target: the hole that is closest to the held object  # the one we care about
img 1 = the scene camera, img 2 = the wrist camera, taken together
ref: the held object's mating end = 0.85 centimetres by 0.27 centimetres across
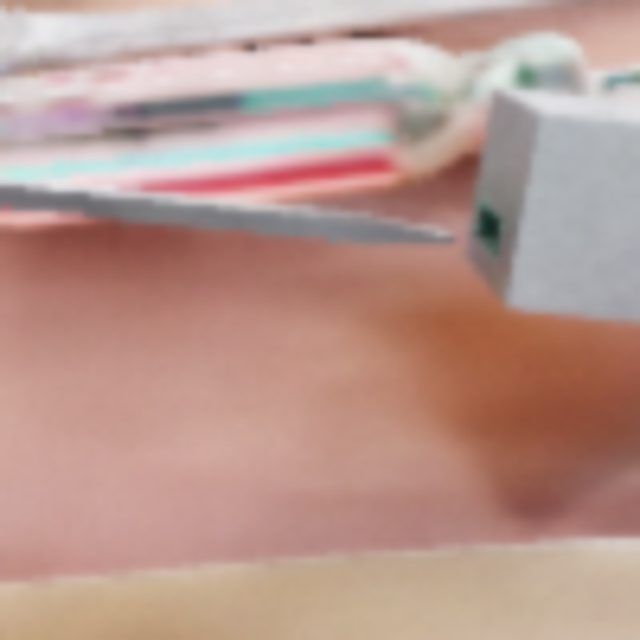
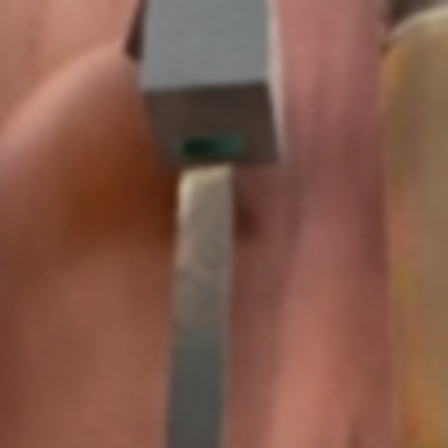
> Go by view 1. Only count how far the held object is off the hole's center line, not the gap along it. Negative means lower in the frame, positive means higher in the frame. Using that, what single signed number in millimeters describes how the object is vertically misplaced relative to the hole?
-1.3 mm
